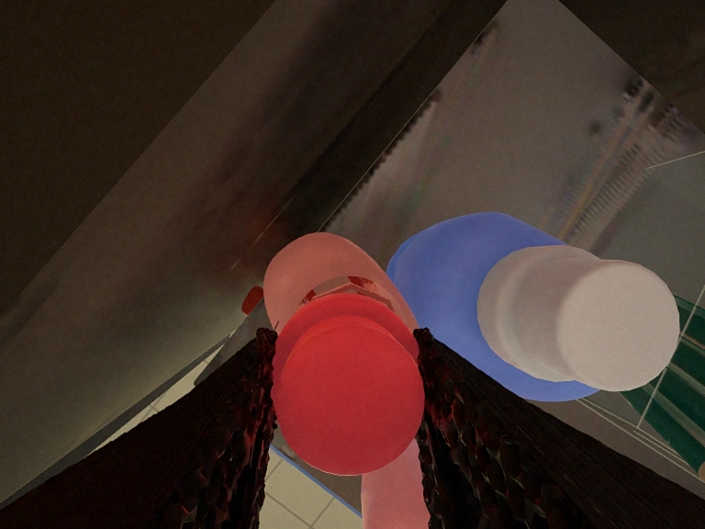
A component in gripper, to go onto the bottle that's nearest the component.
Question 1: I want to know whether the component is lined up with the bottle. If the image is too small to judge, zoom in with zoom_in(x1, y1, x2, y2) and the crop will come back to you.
zoom_in(180, 210, 440, 470)
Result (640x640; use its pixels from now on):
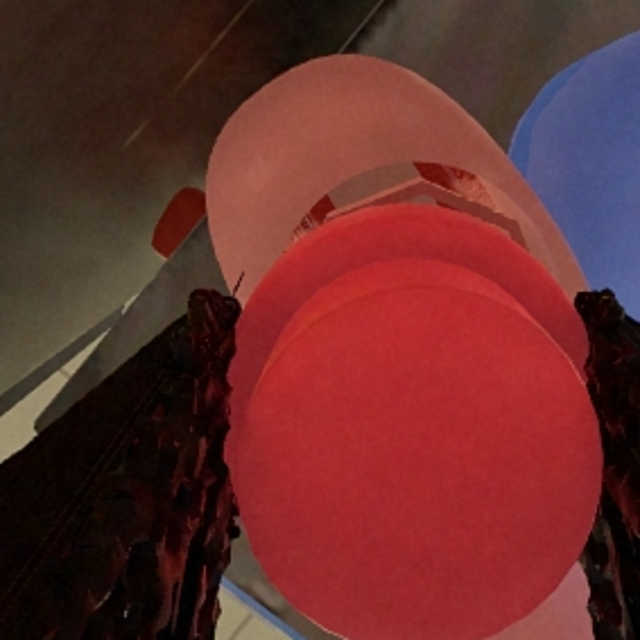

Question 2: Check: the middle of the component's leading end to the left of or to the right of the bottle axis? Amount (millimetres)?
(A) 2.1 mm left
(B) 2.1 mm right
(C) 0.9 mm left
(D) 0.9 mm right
A

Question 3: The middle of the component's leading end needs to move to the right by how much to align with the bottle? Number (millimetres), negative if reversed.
2.1
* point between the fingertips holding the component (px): [407, 349]

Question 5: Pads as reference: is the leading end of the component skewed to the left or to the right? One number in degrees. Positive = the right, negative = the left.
0
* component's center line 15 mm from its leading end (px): [413, 423]
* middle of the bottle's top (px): [420, 316]
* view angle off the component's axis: 15°

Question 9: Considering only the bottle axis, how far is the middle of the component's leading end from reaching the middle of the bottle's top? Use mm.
Can't tell exactly from nearly end-on: about 6 to 17 mm. A side view would help.

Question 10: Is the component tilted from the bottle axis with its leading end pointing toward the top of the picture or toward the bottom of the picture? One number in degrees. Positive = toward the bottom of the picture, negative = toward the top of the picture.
1

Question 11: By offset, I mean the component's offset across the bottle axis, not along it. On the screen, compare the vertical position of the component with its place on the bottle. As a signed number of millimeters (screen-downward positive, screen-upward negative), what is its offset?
+4.7 mm
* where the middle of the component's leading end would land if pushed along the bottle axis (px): [402, 357]
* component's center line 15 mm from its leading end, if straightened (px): [414, 425]
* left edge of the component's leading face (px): [228, 381]
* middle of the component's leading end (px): [405, 378]
